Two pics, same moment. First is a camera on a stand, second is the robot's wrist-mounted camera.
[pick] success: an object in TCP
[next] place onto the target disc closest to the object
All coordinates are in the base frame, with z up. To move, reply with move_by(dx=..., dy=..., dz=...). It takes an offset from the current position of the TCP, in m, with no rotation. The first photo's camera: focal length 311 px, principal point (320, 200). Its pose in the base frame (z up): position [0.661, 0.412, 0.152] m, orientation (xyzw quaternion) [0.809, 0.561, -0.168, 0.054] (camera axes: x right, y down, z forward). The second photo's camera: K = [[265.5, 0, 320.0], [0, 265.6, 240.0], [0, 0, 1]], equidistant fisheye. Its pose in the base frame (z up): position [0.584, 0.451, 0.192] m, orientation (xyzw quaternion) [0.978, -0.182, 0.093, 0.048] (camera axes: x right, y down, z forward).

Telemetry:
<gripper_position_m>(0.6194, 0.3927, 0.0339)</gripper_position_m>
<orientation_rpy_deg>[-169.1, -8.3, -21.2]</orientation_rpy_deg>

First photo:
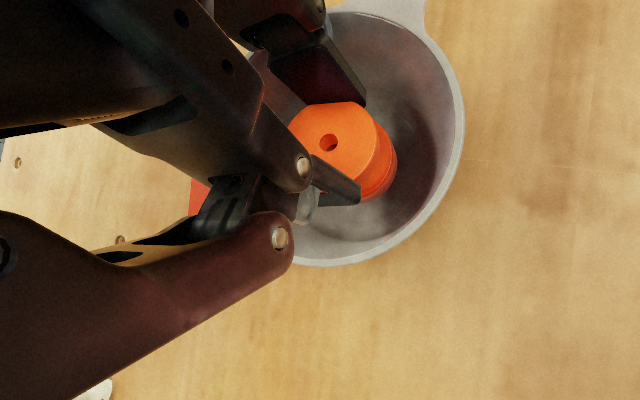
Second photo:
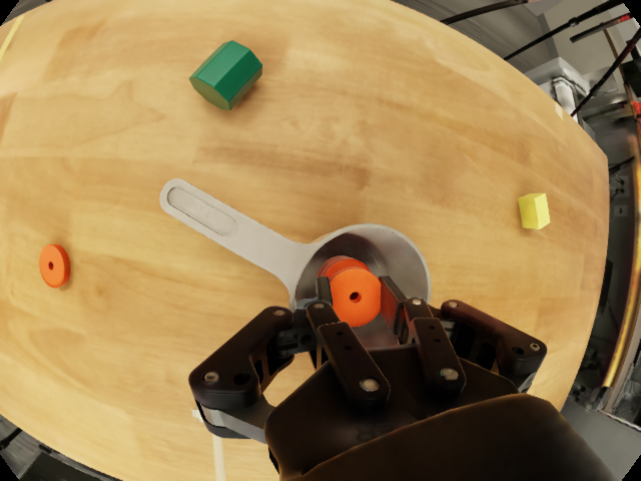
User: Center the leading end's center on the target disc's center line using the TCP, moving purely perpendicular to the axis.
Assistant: move_by(dx=0.0015, dy=0.0038, dz=0.0000)
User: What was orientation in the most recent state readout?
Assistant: [-169.1, -8.3, -21.2]
